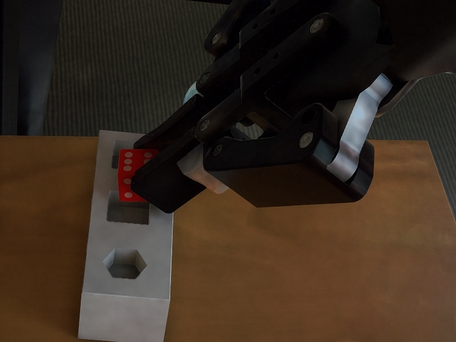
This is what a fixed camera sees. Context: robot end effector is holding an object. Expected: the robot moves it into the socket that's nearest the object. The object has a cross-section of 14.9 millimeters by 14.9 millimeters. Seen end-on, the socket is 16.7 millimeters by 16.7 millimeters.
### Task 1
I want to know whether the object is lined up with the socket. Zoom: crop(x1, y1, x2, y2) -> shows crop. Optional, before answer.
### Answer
crop(60, 110, 190, 240)
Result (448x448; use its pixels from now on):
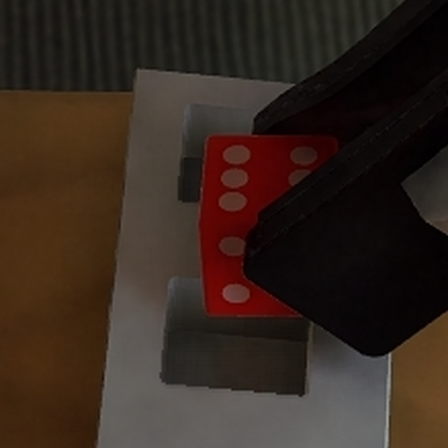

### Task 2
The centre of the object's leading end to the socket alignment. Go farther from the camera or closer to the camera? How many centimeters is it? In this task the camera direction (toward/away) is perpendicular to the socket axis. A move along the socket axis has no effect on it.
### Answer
closer, 0.71 cm

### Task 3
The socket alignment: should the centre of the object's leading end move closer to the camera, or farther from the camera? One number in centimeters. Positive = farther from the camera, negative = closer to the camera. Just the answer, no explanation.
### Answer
-0.71

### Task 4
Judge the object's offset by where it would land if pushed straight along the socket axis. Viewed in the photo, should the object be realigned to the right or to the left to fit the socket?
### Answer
Left

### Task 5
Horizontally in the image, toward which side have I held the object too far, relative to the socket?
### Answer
The right.

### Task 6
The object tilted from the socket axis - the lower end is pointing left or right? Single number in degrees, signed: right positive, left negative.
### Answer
7

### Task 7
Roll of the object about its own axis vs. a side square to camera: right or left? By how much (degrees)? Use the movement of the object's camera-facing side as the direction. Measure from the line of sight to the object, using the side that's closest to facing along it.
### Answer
left, 5°
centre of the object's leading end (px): (273, 272)
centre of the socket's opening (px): (238, 335)
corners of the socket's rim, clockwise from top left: (169, 275), (315, 289), (308, 396), (159, 383)
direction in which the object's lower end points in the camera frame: [-0.01, 0.71, 0.70]
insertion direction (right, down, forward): [-0.14, 0.70, 0.70]
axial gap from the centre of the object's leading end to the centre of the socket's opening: 0.36 cm
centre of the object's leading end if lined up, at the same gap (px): (241, 313)
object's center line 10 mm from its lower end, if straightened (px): (281, 210)
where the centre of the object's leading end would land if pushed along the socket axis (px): (271, 294)
